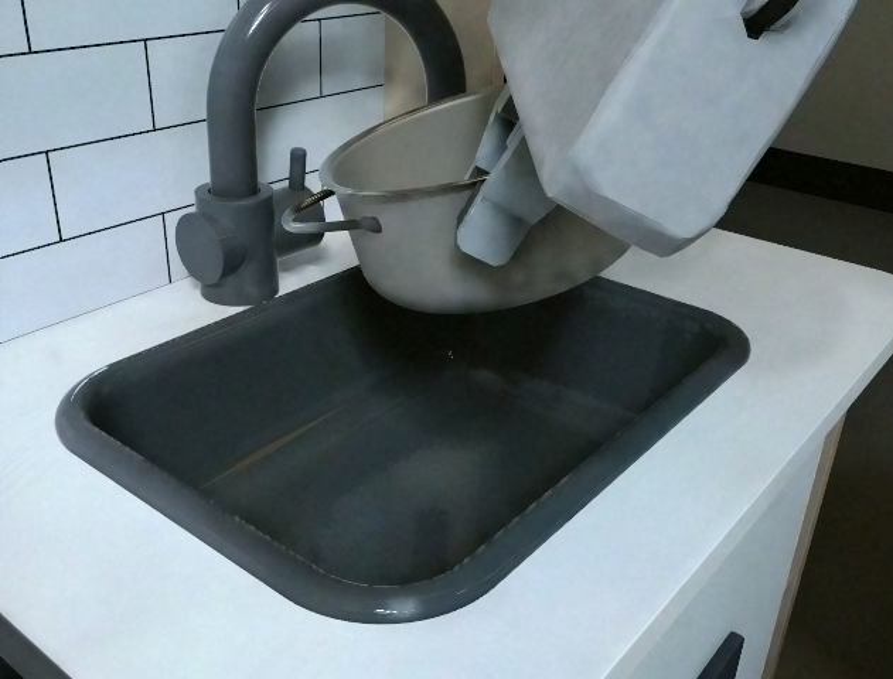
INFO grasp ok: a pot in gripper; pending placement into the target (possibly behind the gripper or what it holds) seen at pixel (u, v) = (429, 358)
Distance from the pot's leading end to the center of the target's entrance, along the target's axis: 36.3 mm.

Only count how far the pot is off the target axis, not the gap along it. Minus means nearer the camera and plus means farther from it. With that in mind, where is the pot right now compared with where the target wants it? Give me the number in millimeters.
+19.8 mm
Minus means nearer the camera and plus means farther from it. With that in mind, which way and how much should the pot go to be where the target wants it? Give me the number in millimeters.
-19.8 mm
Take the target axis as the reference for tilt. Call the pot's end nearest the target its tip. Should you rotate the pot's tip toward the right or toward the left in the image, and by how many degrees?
Toward the left, 17°
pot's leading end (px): [508, 256]
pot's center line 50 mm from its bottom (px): [478, 134]
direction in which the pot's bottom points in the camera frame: [0.25, 0.86, 0.45]
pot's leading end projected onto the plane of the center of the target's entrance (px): [503, 338]
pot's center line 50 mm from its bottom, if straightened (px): [517, 130]
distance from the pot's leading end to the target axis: 35.0 mm
